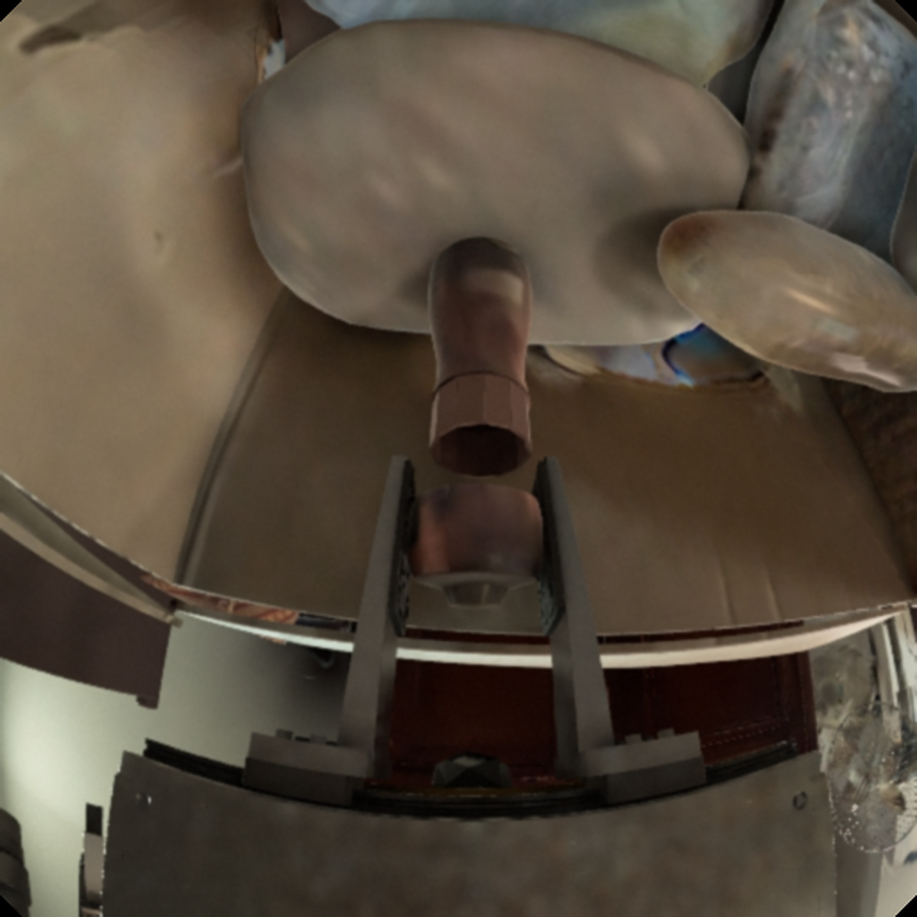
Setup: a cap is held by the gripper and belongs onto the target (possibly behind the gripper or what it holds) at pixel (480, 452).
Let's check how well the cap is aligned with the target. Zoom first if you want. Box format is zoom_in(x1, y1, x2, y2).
zoom_in(360, 330, 660, 630)
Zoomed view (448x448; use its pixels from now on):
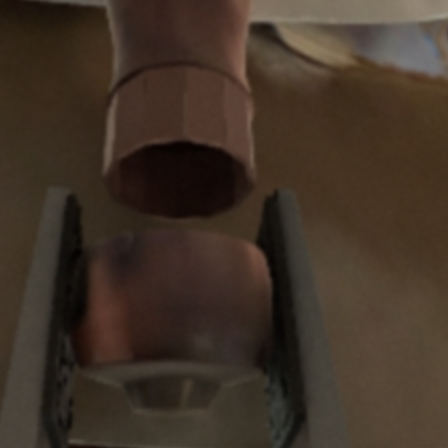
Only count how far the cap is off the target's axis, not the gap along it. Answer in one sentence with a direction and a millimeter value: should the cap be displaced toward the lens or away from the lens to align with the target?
It should be displaced 1.9 mm away from the lens.
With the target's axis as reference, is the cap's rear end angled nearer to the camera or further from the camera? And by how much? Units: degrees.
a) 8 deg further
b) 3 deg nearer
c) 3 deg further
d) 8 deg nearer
a
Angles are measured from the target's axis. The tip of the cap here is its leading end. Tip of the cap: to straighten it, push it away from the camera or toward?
Away
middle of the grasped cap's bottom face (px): (172, 264)
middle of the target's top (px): (179, 183)
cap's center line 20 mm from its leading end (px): (171, 359)
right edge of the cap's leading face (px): (265, 264)
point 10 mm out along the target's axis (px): (179, 221)
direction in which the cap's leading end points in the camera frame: [0.02, -0.90, 0.43]
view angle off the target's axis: 56 deg
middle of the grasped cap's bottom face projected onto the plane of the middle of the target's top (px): (173, 178)
